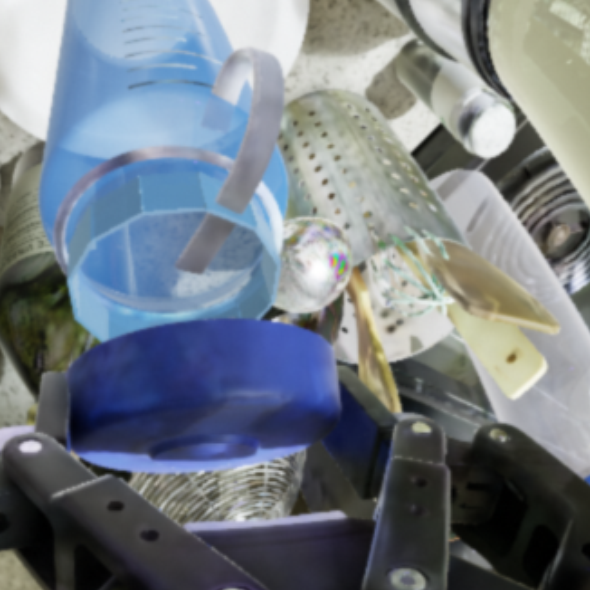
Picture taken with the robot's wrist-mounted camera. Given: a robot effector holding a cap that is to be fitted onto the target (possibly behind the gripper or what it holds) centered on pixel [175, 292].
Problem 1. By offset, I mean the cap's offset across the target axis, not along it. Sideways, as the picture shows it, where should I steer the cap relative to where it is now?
Further left

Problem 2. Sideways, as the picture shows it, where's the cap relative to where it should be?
Too far right

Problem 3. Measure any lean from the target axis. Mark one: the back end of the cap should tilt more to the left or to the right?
right

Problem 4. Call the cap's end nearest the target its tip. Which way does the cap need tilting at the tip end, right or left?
Left

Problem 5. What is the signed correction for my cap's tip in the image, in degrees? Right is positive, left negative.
-3°

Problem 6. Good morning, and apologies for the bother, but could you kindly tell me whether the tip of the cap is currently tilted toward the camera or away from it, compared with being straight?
Toward
